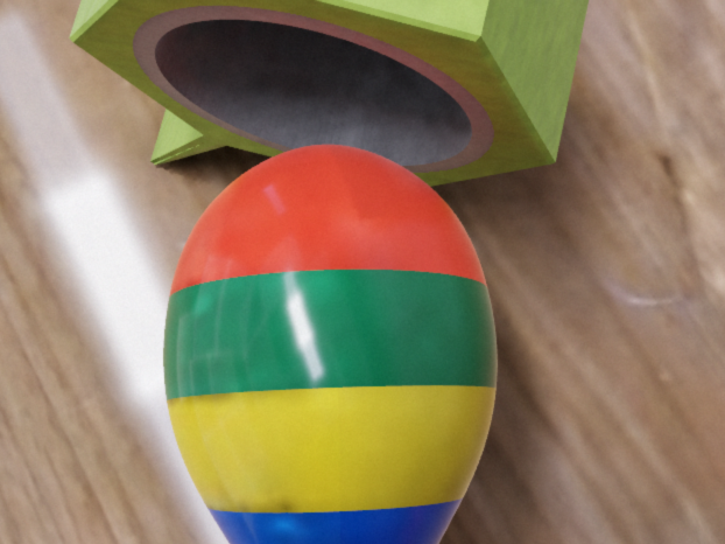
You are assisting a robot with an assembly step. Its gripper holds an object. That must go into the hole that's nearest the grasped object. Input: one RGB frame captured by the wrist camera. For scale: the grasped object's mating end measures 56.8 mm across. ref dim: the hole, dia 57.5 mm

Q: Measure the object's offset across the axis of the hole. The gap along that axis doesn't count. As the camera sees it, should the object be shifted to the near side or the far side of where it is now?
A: the near side
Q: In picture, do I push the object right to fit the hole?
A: No
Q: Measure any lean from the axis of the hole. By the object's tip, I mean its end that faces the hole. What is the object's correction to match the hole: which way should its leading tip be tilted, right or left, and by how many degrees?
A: Right, 15 degrees
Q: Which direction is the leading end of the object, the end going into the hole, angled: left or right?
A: left
